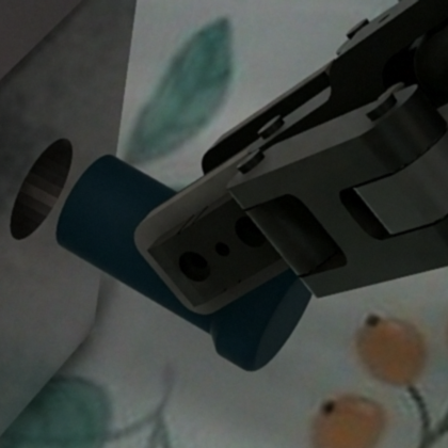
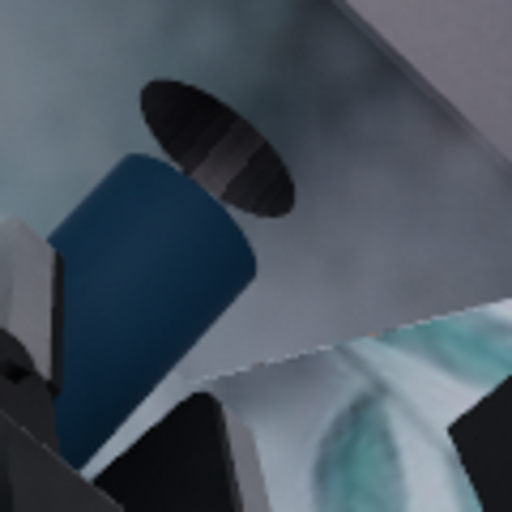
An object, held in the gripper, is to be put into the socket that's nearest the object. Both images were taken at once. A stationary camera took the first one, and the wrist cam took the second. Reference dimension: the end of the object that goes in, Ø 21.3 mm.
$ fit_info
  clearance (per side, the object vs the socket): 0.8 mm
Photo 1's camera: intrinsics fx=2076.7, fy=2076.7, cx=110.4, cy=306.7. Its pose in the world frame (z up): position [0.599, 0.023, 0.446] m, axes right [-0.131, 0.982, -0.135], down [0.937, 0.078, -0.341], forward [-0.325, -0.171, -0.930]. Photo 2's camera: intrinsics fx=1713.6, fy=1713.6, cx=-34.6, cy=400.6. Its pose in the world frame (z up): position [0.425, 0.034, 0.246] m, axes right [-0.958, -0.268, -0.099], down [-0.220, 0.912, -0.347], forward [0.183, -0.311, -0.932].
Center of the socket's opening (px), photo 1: (41, 189)
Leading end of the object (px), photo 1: (85, 200)
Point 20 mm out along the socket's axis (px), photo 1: (124, 232)
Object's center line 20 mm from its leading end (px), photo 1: (166, 247)
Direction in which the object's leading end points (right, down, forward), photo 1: [-0.82, -0.49, 0.30]
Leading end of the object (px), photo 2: (187, 218)
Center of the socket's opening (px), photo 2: (216, 149)
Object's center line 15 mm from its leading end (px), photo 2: (105, 307)
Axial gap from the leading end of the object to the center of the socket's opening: 9 mm
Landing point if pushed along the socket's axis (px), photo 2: (233, 164)
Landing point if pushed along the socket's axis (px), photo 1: (48, 180)
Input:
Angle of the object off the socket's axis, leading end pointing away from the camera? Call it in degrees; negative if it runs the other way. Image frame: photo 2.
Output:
-1
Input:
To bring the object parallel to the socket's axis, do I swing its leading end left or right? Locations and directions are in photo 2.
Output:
Left
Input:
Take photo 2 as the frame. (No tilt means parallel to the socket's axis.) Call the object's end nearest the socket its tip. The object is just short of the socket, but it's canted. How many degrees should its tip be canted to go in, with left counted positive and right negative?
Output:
+2°
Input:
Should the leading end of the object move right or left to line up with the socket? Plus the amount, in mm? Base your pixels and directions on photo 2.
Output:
3 mm left
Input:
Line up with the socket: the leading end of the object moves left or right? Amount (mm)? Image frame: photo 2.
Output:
3 mm left
